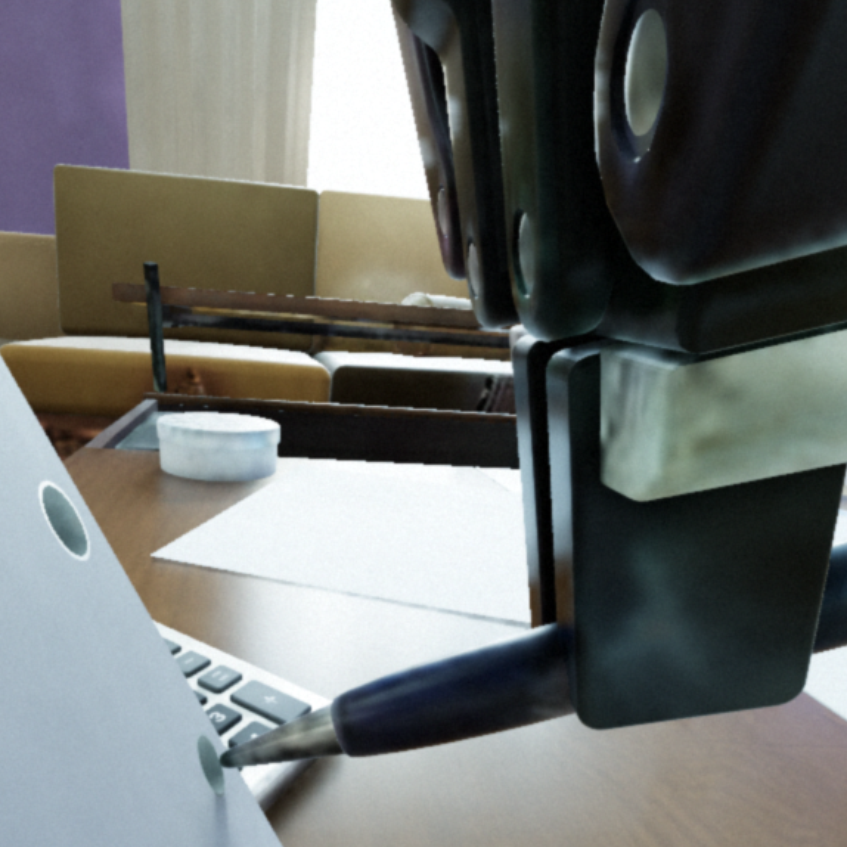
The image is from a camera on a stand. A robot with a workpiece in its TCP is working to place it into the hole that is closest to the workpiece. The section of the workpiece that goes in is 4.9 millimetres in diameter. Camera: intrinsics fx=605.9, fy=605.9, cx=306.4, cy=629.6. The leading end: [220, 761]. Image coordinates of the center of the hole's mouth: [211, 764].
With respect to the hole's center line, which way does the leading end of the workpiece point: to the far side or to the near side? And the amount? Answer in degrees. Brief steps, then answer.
If it were straight, the workpiece would be seen about 73° from end-on
It's seen about 65° from end-on
Its tail end leans 73 - 65 = 8° to the near side, so its leading end points to the far side
=> 8° to the far side

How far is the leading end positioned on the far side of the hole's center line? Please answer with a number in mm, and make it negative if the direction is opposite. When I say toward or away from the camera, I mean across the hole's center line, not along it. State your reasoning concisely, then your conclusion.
Leading end at [220, 761], hole at [211, 764]
Gap along the axis ≈ 0.4 mm
Pushed straight in, it lands at [217, 762]
Its miss has a component of 6.6 px to the far side
Scale that way ≈ 2.34 px/mm
Offset = 6.6 / 2.34 = 2.8 mm
=> +2.8

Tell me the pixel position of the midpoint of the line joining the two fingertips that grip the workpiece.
[646, 664]

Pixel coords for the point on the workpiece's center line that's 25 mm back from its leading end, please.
[402, 710]

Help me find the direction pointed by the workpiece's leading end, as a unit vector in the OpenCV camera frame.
[-0.92, 0.30, 0.24]

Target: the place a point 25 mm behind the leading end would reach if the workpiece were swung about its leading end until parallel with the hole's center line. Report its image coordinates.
[398, 694]

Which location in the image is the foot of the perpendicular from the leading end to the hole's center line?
[214, 763]
